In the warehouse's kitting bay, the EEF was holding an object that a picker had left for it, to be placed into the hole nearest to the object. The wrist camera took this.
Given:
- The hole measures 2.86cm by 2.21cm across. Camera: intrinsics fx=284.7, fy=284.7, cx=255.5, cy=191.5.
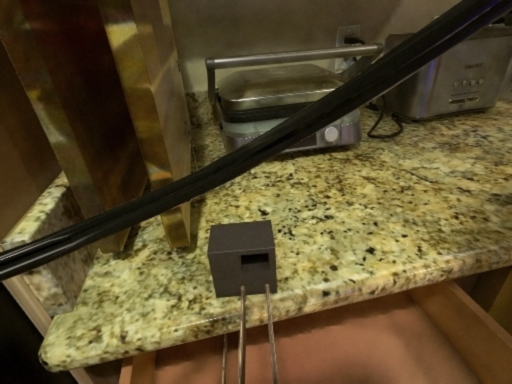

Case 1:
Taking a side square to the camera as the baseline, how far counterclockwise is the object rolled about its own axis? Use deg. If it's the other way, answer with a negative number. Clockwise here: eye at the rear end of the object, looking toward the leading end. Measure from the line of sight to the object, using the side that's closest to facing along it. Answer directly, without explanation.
2
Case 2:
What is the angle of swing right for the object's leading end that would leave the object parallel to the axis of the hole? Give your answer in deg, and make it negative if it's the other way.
-1
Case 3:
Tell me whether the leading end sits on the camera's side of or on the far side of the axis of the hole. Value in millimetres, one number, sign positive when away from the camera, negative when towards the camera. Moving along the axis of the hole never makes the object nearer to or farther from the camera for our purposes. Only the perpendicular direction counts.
6.5
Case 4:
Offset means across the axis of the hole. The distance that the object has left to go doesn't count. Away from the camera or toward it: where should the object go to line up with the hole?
Toward it
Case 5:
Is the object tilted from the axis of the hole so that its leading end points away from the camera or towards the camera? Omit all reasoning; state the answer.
away
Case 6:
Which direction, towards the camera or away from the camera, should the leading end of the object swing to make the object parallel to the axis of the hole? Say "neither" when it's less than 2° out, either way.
towards
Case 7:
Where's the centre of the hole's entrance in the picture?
(254, 262)
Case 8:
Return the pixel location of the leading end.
(255, 292)
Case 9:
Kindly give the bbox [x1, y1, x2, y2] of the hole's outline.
[239, 252, 269, 271]
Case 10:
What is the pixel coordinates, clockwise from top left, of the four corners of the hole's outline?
(239, 255), (268, 252), (269, 269), (241, 271)
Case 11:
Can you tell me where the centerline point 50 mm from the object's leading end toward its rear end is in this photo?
(256, 335)
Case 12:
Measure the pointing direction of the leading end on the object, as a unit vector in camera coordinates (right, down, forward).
[-0.02, -0.29, 0.96]
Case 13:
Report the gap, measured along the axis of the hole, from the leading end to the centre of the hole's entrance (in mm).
31.0 mm
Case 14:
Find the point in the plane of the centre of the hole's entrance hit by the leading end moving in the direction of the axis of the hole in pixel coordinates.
(253, 267)
